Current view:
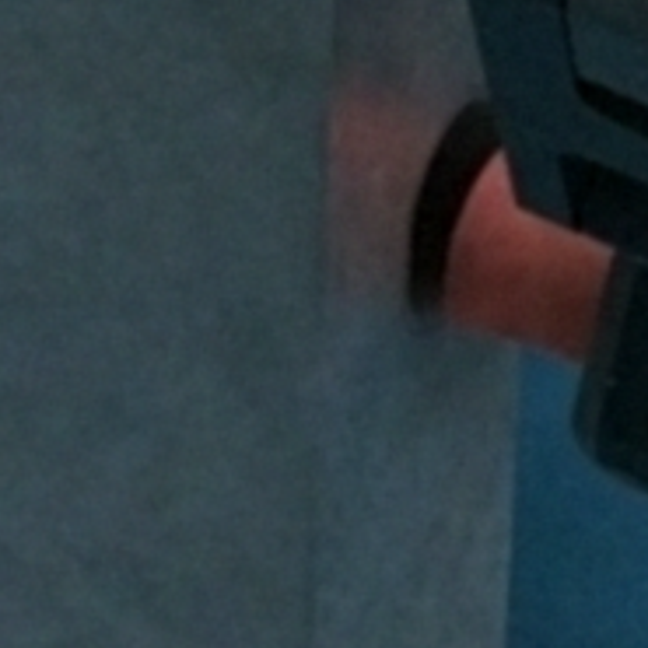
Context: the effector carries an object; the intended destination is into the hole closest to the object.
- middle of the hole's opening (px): [457, 206]
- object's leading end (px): [487, 234]
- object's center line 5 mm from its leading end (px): [544, 254]
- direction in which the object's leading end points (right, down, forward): [-0.84, -0.33, 0.43]
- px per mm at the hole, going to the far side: 4.2
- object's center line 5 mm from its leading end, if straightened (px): [544, 251]
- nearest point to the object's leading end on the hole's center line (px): [486, 214]
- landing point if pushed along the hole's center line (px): [457, 226]

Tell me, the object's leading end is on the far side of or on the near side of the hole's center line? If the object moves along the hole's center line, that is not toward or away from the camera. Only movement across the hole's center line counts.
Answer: far side

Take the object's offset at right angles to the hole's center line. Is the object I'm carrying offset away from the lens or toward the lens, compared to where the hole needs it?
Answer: It's offset away from the lens.

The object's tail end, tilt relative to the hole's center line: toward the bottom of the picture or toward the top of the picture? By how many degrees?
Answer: down, 3 degrees

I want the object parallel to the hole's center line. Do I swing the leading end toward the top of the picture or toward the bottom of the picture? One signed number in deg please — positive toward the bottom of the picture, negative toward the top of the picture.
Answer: 3
